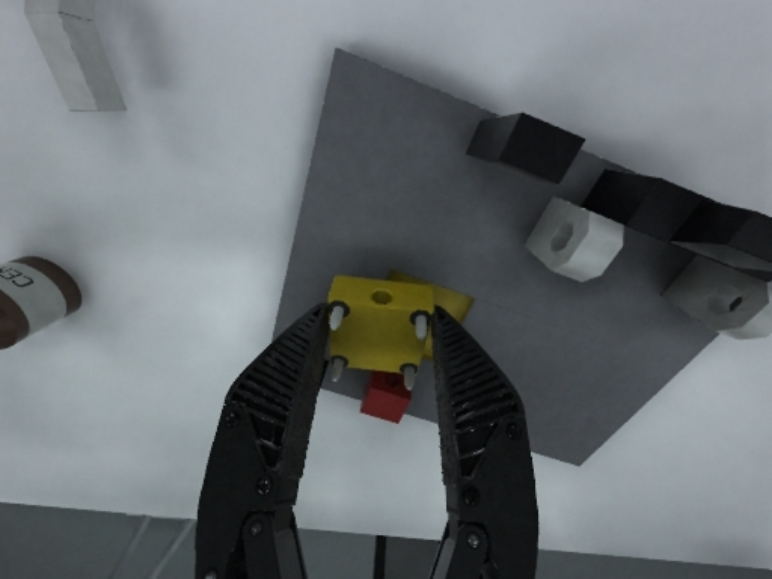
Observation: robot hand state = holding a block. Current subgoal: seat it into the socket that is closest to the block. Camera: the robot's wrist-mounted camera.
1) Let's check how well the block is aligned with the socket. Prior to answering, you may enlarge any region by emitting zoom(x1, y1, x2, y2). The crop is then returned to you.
zoom(280, 80, 590, 390)
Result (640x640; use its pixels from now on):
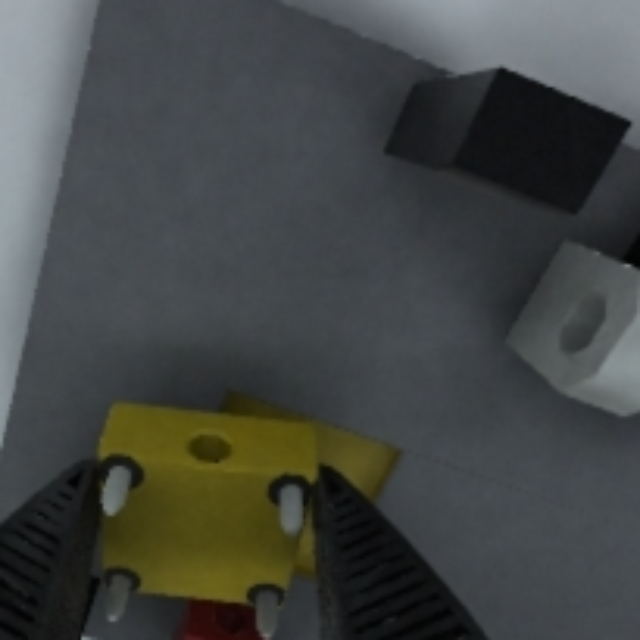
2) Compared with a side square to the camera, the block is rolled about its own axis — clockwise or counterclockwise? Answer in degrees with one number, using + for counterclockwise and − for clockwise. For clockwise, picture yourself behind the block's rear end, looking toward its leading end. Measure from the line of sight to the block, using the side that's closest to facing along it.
0.3
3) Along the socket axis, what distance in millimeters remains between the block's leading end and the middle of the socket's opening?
6.9 mm
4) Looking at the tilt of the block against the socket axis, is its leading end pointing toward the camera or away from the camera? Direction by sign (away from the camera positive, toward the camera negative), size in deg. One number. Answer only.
-11.9
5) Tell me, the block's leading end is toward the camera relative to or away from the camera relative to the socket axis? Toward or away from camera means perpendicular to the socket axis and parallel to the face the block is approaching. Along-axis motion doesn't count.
Toward
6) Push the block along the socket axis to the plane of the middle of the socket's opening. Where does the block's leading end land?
[208, 468]
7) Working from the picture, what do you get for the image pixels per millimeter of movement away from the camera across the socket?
3.2
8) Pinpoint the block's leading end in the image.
[206, 482]
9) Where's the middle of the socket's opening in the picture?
[282, 496]
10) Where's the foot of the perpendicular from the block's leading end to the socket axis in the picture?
[282, 510]
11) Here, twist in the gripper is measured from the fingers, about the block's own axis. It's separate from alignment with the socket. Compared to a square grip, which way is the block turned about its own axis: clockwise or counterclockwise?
Clockwise
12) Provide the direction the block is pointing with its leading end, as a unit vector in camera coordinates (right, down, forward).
[0.07, -0.62, 0.78]
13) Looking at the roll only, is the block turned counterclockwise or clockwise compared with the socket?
Counterclockwise
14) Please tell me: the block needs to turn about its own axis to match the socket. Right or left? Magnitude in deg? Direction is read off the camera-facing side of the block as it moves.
Right, 13.2°
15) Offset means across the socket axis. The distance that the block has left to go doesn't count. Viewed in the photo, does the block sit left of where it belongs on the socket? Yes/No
Yes
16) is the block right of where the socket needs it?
no
